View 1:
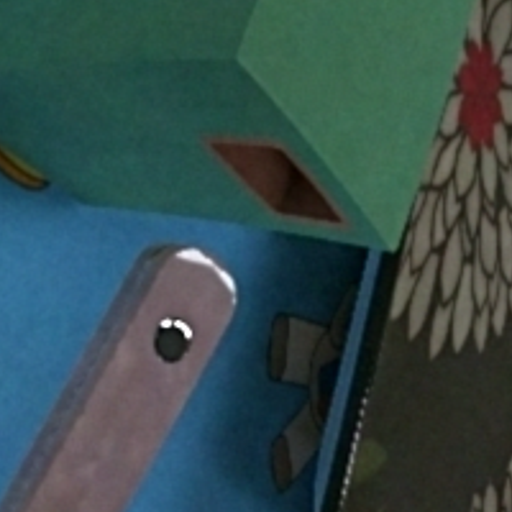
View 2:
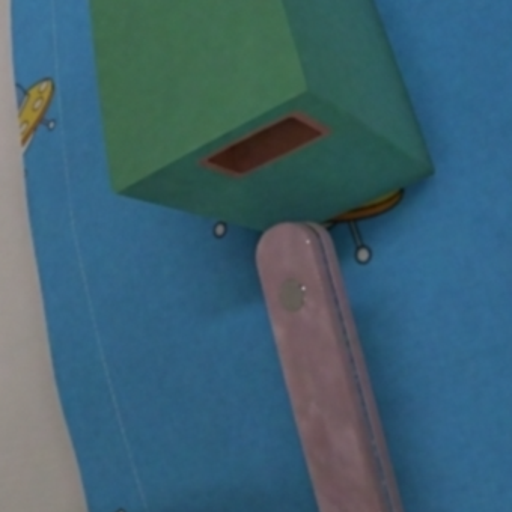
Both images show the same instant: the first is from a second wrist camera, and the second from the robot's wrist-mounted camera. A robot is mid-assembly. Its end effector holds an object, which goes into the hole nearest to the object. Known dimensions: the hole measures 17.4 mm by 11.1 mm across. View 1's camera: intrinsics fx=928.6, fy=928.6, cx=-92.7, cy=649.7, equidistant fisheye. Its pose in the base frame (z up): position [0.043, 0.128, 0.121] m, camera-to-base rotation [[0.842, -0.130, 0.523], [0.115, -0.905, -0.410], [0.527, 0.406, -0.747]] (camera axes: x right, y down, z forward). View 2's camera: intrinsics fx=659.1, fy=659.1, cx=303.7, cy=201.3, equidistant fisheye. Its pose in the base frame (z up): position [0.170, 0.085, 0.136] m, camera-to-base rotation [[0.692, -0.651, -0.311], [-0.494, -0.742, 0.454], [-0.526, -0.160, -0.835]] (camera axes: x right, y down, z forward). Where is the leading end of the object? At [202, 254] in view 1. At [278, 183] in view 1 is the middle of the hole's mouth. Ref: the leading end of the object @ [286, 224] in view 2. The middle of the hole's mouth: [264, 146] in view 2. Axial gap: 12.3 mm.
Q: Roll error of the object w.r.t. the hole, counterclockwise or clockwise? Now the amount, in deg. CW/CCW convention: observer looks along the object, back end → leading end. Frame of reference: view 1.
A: 13° counterclockwise
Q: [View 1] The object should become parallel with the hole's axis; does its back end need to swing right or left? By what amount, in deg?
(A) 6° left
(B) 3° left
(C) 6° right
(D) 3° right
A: C
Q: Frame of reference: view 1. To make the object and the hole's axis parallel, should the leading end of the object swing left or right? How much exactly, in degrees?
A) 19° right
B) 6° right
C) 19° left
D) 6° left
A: D
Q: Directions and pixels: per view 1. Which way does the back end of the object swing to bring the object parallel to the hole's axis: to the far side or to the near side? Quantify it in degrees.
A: 1° to the near side
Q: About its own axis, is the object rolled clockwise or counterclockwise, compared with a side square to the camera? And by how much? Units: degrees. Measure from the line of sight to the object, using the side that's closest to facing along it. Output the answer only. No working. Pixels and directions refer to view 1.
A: 34° clockwise
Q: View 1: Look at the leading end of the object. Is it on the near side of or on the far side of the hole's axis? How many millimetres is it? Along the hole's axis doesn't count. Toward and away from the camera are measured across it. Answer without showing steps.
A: 1.5 mm to the far side
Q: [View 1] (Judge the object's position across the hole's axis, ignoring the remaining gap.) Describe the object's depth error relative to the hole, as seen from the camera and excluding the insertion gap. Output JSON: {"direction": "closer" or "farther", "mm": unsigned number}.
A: {"direction": "farther", "mm": 1.5}
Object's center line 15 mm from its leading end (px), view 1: [145, 358]
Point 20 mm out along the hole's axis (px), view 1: [222, 325]
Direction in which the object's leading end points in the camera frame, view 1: [0.47, -0.85, -0.25]
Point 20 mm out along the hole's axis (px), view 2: [293, 260]
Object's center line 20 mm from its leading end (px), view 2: [316, 341]
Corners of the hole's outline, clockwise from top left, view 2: [204, 160], [290, 115], [324, 134], [242, 174]
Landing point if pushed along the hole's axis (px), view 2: [270, 159]
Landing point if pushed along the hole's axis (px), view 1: [236, 169]
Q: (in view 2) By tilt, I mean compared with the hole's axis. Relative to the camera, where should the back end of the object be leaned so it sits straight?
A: Toward the camera
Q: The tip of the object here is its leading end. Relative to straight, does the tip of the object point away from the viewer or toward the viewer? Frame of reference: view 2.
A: toward
